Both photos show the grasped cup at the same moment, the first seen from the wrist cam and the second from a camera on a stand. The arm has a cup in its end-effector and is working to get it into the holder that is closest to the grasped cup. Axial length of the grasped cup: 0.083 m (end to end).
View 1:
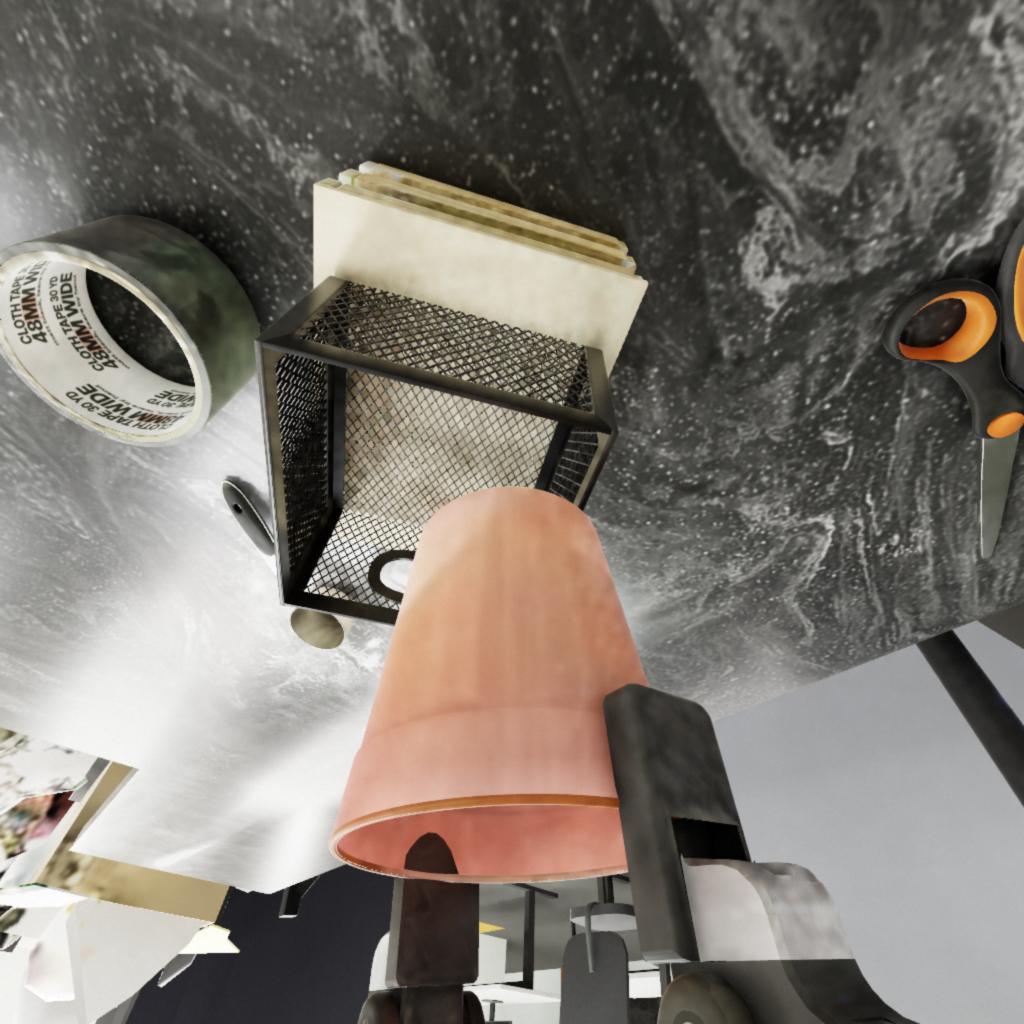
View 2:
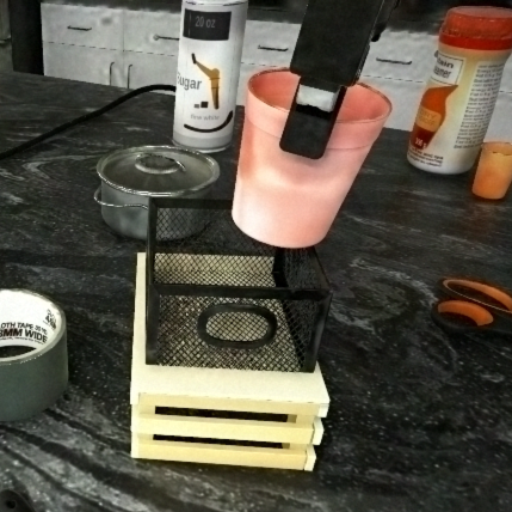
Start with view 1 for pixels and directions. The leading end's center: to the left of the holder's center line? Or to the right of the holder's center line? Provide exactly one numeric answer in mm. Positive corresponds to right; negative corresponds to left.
+29.7
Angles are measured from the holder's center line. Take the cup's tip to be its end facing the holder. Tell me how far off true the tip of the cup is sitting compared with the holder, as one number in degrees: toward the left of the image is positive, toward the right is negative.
5°
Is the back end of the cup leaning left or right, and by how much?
Right, 5°
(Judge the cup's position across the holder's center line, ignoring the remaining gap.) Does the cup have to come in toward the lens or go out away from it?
out
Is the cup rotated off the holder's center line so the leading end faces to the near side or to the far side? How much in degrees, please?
Near side, 4 deg
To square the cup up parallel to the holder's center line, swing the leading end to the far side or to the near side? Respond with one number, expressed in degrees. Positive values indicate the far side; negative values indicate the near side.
+4
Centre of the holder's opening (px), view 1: (419, 533)
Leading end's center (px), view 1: (508, 547)
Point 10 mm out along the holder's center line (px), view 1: (413, 554)
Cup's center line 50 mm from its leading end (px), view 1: (512, 698)
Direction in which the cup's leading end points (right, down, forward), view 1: [-0.02, -0.72, 0.70]
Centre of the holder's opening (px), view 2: (229, 237)
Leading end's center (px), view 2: (277, 224)
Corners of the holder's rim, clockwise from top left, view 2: (151, 197), (291, 201), (329, 289), (152, 282)
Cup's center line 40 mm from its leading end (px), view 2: (295, 165)
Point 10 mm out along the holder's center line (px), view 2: (231, 223)
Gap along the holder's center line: 5.9 mm
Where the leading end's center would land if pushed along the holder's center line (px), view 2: (276, 232)
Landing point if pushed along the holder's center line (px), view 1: (509, 534)
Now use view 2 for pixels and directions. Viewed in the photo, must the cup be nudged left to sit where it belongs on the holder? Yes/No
Yes
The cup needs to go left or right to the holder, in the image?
Left
